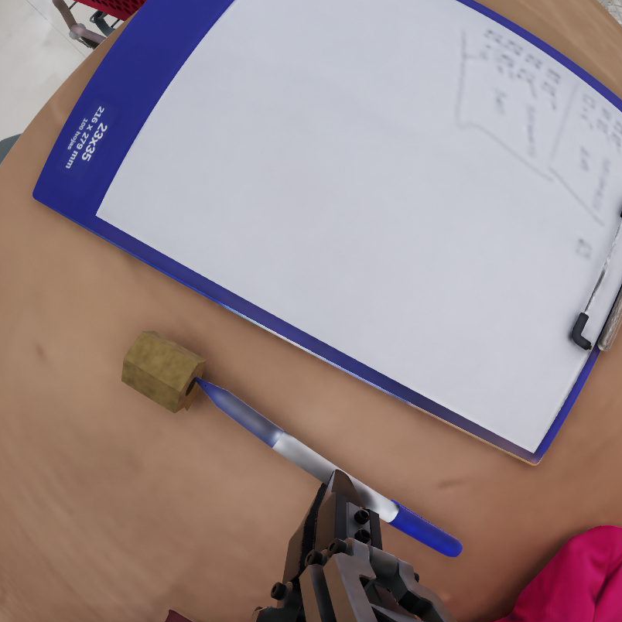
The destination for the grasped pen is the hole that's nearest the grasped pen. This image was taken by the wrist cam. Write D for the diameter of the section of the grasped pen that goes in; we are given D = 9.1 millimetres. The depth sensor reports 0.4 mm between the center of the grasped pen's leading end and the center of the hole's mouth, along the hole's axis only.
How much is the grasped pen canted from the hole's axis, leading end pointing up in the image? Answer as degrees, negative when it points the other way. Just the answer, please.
9
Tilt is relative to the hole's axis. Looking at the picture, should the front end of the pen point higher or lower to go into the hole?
lower
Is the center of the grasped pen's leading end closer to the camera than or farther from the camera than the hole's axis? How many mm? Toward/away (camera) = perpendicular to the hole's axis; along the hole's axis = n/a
Hard to tell from this view: probably between 10.0 mm closer and 0.0 mm. I'd look again from closer, or from another side.
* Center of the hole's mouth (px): (190, 386)
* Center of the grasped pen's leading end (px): (195, 377)
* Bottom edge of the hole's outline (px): (185, 396)
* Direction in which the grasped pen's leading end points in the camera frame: [-0.81, -0.59, -0.04]
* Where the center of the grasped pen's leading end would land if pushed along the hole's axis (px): (194, 377)
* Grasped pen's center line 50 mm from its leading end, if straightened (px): (290, 428)
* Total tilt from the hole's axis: 9°
